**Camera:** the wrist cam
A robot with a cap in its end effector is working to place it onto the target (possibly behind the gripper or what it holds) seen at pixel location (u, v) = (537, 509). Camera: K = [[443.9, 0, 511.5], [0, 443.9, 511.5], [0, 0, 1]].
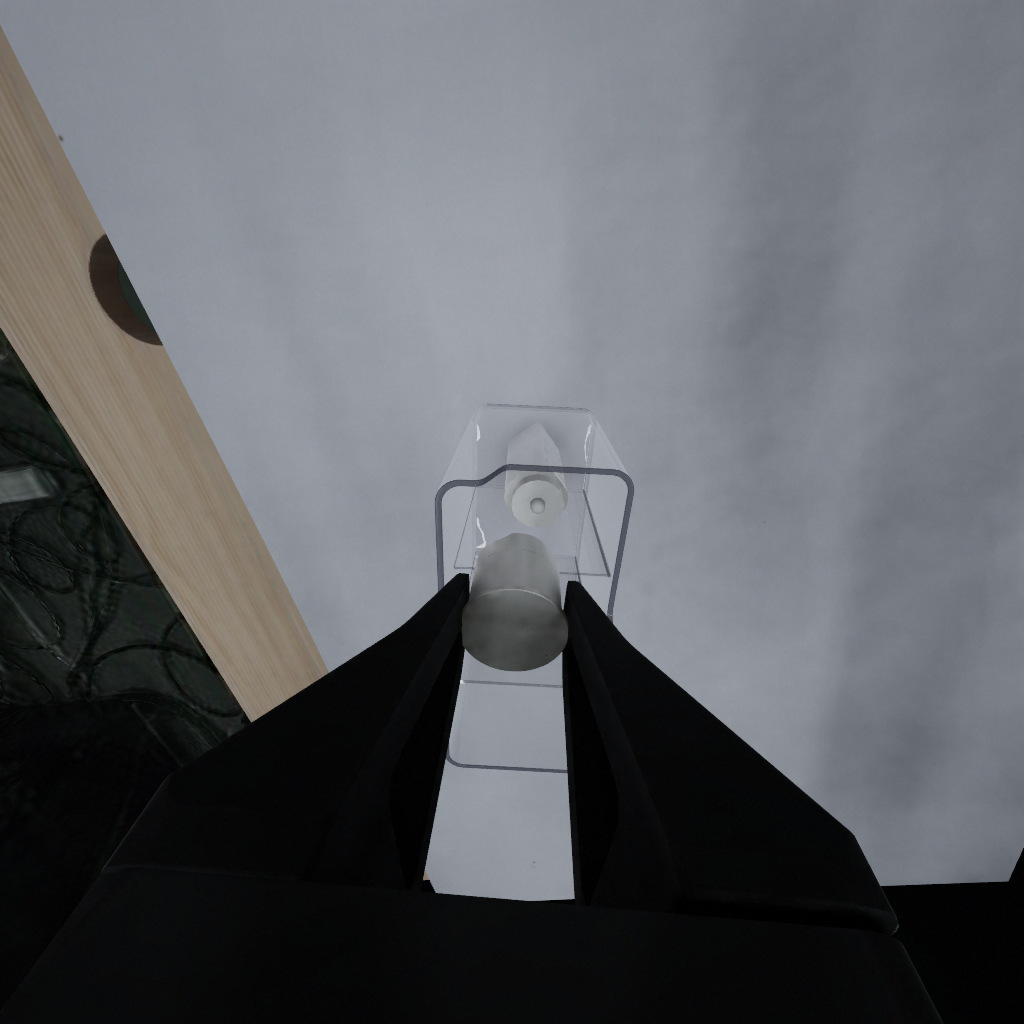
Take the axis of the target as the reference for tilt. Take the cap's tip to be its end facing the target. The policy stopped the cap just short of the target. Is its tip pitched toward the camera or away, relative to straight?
Its tip is pitched toward the camera.

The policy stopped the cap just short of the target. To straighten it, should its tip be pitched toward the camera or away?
Its tip should be pitched away from the camera.

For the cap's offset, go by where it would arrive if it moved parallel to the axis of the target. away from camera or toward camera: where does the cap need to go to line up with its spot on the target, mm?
toward camera, 2.4 mm

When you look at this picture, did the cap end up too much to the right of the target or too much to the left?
left
